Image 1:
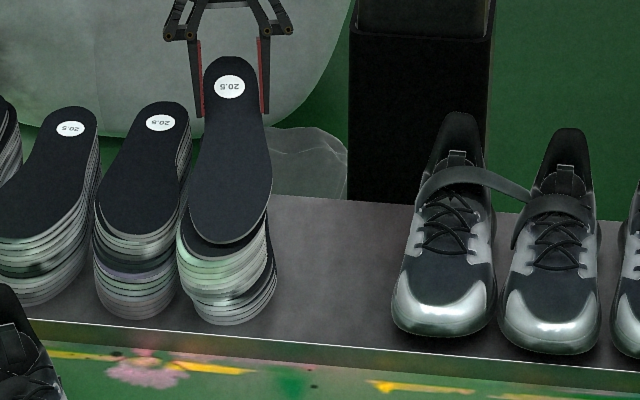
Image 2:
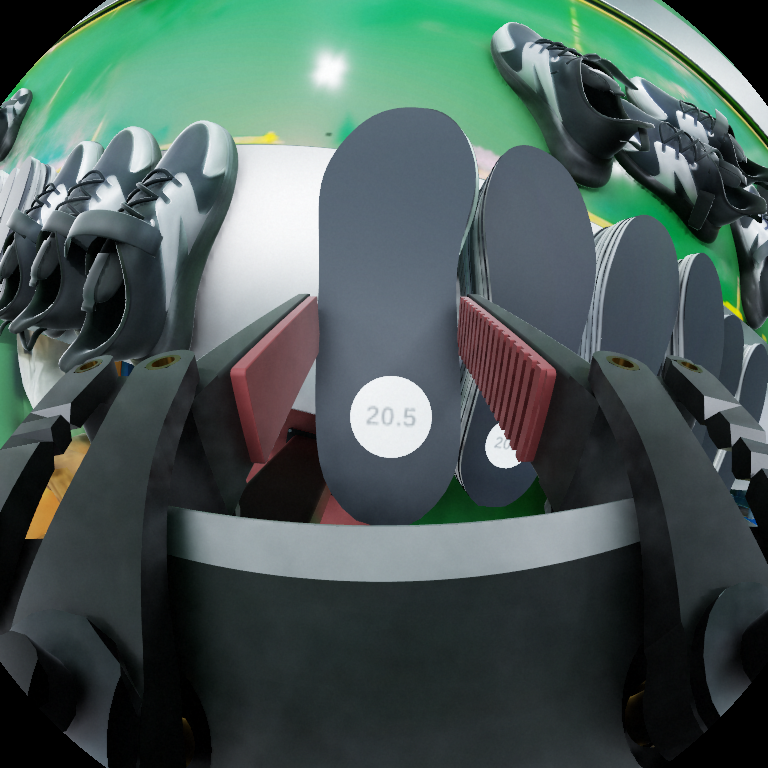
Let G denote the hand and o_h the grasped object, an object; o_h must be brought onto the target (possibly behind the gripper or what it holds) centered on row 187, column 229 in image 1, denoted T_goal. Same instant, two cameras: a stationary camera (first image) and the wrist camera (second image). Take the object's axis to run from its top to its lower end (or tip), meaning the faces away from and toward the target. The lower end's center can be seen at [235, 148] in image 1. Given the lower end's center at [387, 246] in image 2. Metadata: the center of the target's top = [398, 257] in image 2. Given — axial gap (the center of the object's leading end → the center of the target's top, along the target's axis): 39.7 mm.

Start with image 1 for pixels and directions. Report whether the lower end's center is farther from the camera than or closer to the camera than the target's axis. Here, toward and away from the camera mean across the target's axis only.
Farther
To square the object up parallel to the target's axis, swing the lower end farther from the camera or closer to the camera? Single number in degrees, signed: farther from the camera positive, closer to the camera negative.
-18
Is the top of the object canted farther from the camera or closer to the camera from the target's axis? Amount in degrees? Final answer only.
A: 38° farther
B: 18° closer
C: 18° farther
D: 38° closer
B
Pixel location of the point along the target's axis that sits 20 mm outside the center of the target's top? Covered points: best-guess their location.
[229, 169]
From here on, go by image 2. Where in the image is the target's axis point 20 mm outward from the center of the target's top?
[400, 247]
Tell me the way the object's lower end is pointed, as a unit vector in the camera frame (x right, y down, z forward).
[-0.01, 0.18, 0.98]
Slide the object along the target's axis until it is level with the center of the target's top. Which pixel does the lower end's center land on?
[387, 266]
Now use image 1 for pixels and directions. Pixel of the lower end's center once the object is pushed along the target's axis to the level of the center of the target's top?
[236, 184]
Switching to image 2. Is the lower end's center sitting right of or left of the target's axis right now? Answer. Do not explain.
Left
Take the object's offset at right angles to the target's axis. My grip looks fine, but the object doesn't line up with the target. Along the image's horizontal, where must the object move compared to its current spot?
To the right of it.
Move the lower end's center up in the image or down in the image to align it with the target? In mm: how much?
Up, 5.1 mm
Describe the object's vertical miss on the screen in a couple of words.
Too far down
